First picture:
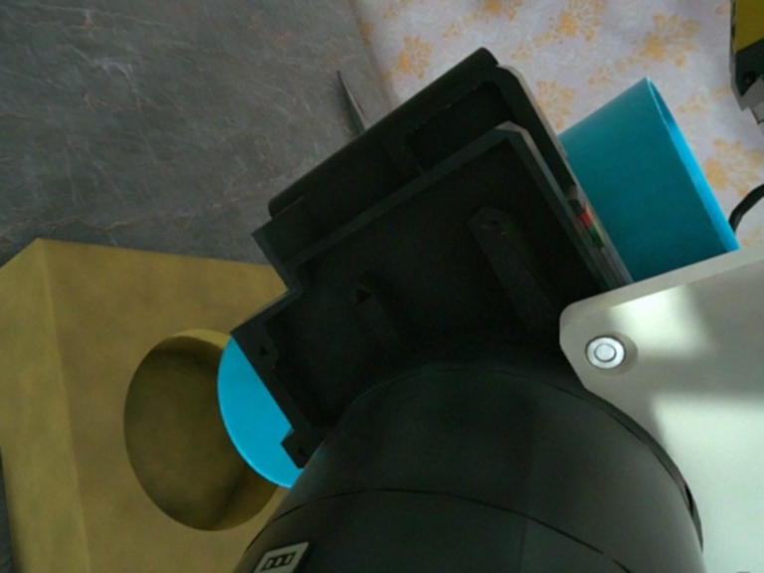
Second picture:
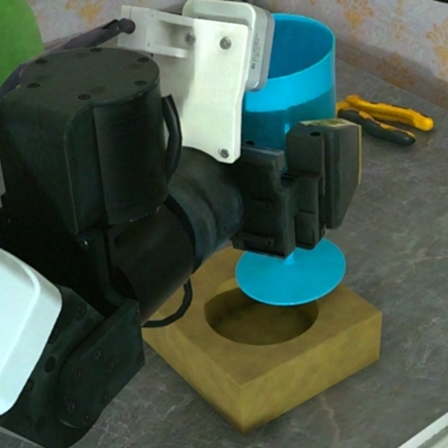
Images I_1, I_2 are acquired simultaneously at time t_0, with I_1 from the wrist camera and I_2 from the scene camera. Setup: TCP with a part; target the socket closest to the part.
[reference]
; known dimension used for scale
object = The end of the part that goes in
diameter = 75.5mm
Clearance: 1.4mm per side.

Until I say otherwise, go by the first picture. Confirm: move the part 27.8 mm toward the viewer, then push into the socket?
Not yet. Tilt the part's tail end 6° away from the viewer, pivoting on its leading end. Then make that move, and slide it straight in.
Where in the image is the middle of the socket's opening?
[217, 423]
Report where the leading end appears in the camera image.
[295, 394]
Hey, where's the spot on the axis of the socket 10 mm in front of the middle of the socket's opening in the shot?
[234, 417]
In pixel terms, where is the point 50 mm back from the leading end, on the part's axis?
[382, 360]
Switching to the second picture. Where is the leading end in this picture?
[290, 268]
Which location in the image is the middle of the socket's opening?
[261, 307]
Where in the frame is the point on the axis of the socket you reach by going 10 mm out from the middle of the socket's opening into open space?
[261, 295]
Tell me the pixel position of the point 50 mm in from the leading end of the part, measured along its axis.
[283, 209]
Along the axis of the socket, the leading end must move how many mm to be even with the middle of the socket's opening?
18.2 mm
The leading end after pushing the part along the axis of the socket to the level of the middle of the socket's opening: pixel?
[290, 289]
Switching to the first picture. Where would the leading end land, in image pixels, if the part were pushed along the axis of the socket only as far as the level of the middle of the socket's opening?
[265, 405]
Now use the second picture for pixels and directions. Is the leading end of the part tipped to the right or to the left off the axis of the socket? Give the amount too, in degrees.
right, 5°
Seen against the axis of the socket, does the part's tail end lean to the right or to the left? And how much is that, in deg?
left, 5°
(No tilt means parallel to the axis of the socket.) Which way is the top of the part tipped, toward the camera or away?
toward
